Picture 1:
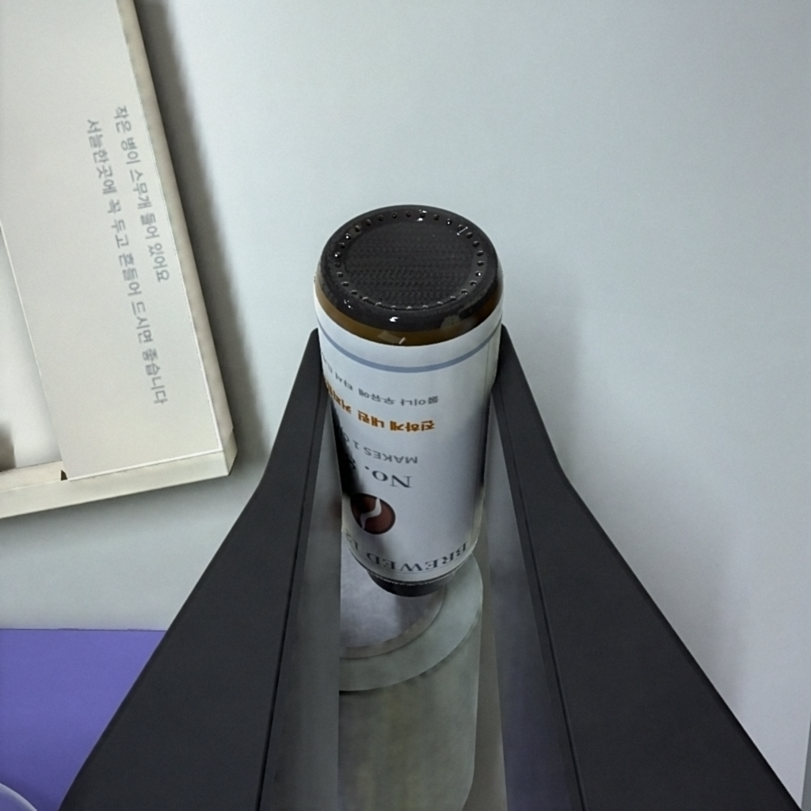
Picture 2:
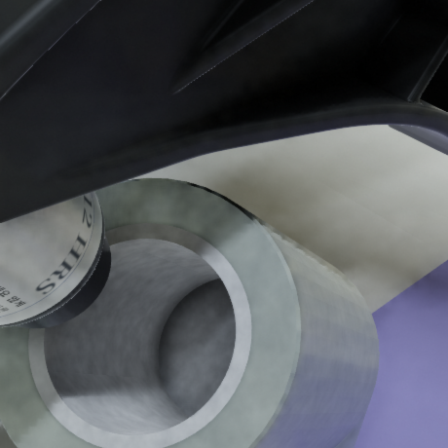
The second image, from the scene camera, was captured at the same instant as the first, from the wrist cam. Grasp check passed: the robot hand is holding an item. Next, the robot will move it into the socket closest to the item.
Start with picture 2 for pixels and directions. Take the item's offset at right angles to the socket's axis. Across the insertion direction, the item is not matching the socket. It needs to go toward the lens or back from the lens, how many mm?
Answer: Toward the lens, 9.5 mm.

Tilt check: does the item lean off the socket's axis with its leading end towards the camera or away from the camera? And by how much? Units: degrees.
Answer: away, 3°

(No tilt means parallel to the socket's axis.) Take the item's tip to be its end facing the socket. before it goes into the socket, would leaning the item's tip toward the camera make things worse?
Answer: no

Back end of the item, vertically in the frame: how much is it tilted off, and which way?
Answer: 13°, up

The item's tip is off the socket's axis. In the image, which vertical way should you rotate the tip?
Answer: Up
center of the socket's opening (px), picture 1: (356, 584)
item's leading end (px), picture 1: (411, 553)
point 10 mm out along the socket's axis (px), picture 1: (353, 548)
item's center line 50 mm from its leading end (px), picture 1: (410, 368)
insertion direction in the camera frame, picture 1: [0.02, 0.80, 0.61]
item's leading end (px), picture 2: (45, 267)
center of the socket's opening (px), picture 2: (139, 335)
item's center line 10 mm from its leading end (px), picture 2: (10, 239)
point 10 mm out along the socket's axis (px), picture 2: (105, 329)
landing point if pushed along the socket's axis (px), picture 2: (92, 280)
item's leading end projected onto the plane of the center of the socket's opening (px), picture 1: (412, 598)
